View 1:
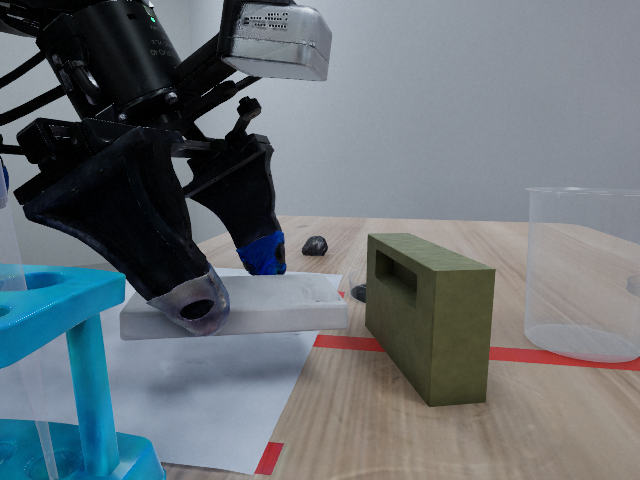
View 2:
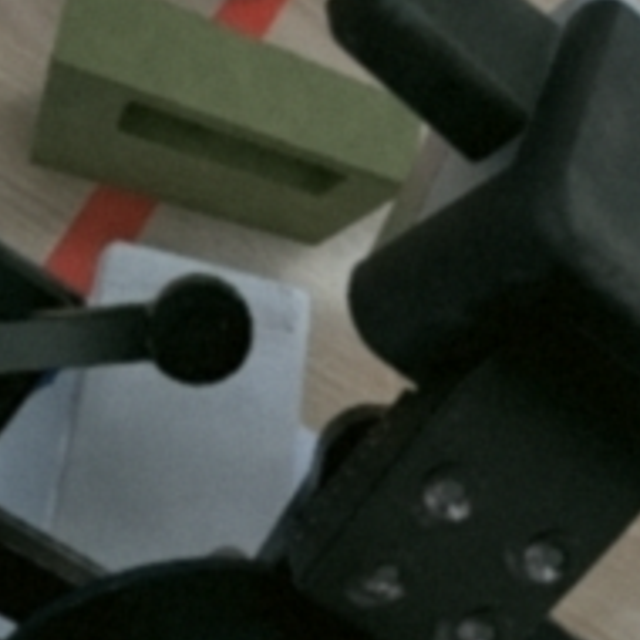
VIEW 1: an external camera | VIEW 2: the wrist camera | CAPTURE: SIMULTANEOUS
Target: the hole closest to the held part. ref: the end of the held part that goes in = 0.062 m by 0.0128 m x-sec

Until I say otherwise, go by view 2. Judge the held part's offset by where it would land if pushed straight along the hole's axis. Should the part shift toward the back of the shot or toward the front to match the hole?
Toward the front

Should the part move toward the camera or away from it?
toward

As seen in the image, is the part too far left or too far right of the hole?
Too far left

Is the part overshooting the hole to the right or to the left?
left

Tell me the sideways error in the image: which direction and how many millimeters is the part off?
Left, 2 mm
